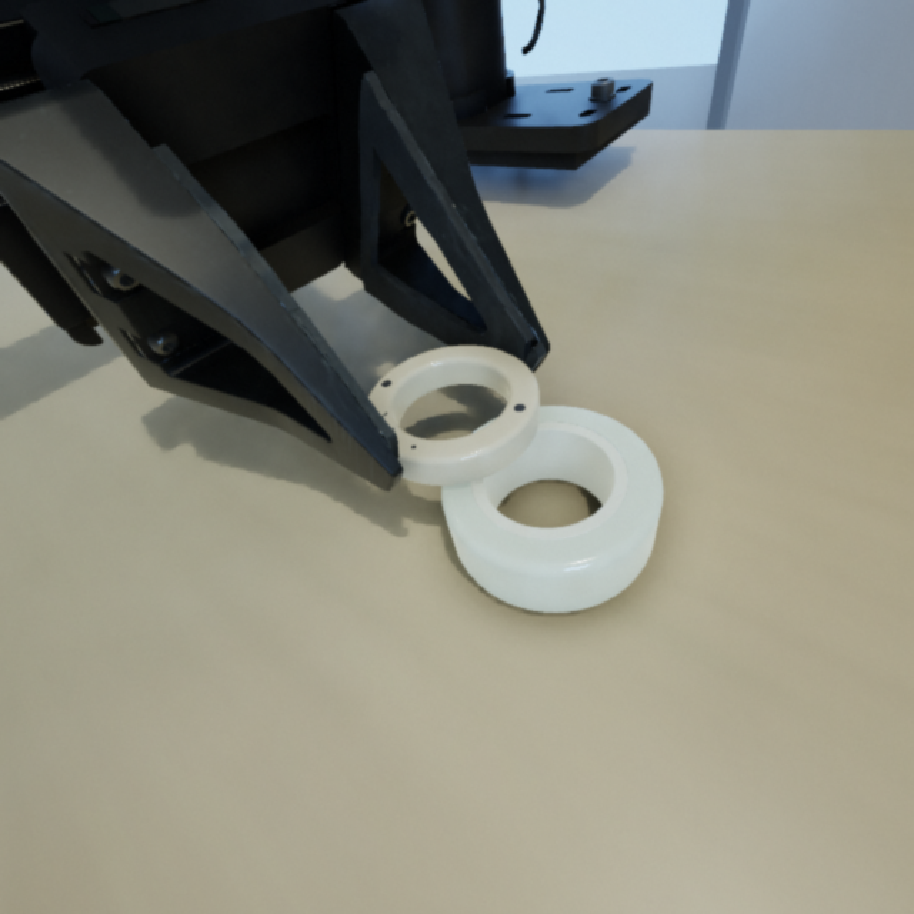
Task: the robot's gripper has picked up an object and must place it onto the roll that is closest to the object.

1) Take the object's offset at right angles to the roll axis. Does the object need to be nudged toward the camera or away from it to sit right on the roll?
Toward it

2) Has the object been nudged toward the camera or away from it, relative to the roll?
Away from it
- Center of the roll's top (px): (546, 474)
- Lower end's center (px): (455, 422)
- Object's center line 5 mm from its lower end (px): (451, 406)
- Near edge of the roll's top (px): (570, 569)
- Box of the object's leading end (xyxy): [373, 370, 539, 487]
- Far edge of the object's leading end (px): (451, 371)
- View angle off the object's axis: 48.0 degrees
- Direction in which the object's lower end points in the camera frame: [0.16, 0.67, 0.72]

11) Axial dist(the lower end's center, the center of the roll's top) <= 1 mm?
Yes
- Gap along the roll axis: 1 mm
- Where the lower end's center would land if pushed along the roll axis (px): (455, 424)
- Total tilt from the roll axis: 0.6 degrees
